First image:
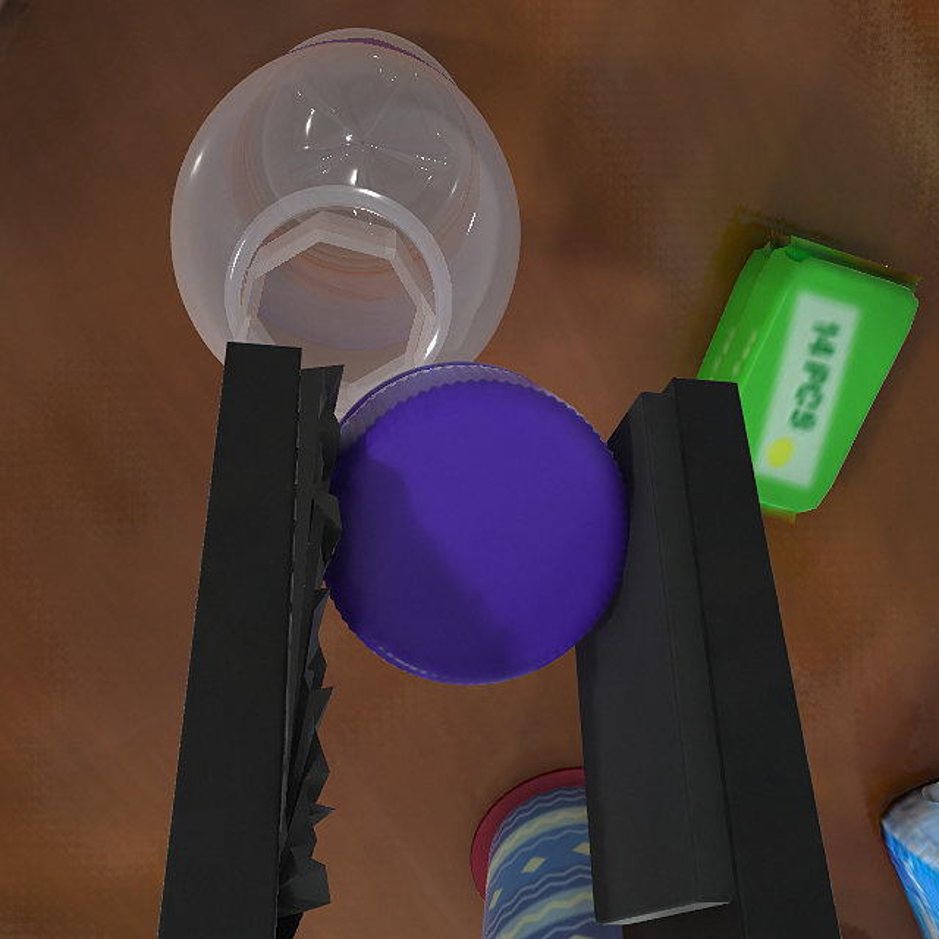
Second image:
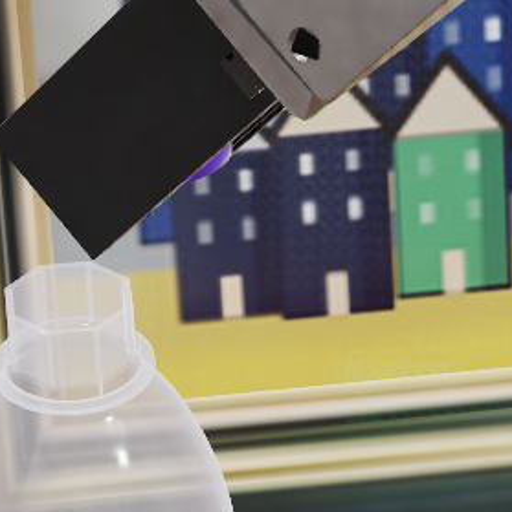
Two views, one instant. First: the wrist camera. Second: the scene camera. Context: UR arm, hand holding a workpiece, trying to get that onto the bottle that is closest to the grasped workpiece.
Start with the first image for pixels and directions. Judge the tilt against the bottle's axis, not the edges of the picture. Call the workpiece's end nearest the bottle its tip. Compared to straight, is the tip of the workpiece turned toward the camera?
No

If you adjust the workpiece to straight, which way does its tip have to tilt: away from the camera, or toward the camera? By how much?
Toward the camera, 10 degrees

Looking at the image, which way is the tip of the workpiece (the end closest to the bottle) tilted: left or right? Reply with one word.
left

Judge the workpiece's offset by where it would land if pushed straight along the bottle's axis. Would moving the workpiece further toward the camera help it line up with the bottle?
Yes

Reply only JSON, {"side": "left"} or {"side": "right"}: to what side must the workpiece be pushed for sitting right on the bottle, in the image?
{"side": "left"}

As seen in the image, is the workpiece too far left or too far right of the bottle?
Too far right

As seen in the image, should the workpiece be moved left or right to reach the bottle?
Left
